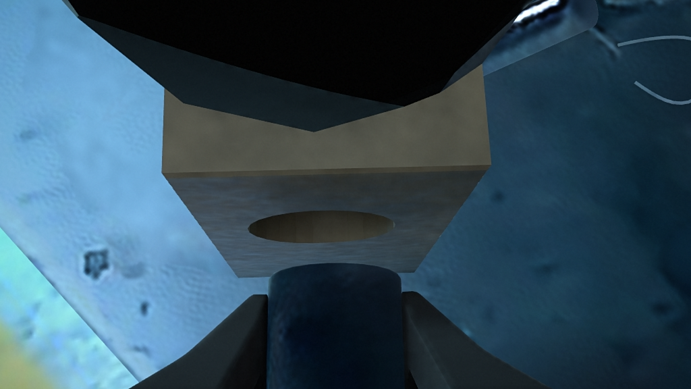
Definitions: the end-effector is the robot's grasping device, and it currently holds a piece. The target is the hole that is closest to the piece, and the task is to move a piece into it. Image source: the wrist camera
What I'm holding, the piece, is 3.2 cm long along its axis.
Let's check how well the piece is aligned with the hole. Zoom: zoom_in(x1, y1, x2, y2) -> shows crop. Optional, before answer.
zoom_in(200, 59, 530, 389)
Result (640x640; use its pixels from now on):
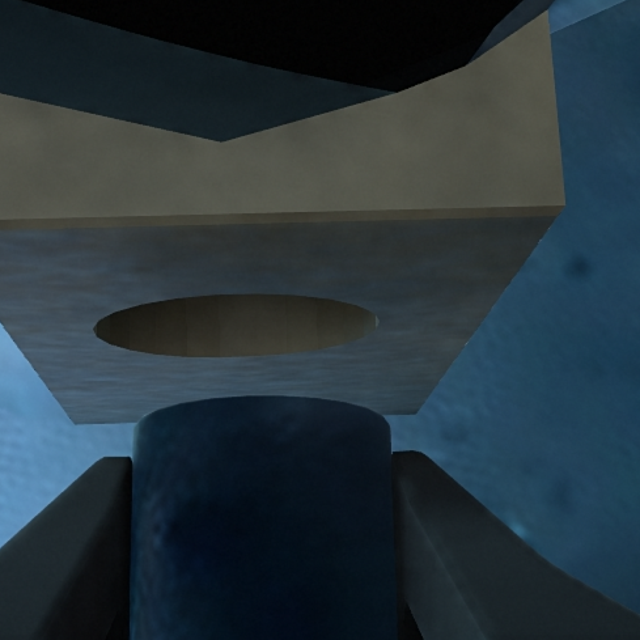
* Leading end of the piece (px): (261, 424)
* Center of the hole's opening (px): (236, 328)
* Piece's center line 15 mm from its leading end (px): (263, 587)
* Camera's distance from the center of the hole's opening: 14.4 cm
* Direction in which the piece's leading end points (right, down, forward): [-0.01, -0.94, 0.33]
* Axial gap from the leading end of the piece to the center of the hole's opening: 11.0 mm
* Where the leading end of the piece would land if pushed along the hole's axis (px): (258, 310)
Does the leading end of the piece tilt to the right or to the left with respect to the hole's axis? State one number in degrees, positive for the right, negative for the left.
1
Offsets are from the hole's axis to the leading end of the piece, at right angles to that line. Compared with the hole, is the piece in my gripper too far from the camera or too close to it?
It's too close to the camera.
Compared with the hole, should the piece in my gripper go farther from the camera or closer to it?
It should go farther from the camera.
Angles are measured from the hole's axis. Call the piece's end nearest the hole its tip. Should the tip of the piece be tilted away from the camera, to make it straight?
No
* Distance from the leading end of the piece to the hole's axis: 8.0 mm
